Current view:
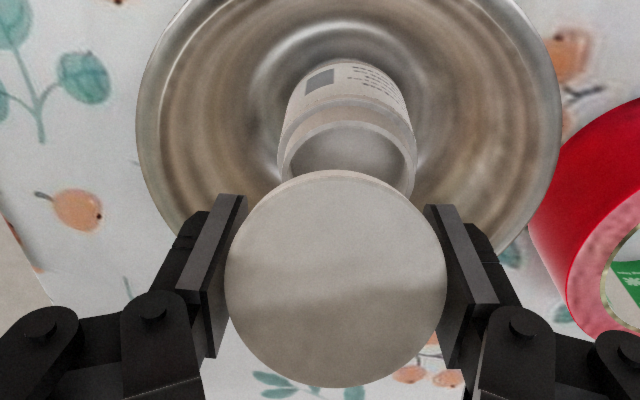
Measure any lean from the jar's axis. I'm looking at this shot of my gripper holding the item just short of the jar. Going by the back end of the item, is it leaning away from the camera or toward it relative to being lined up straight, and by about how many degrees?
Toward the camera, 24°
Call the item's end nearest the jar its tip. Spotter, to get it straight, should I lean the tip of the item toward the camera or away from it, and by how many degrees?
Toward the camera, 24°
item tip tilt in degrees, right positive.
-2
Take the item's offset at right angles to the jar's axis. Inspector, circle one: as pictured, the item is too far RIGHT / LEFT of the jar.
Left
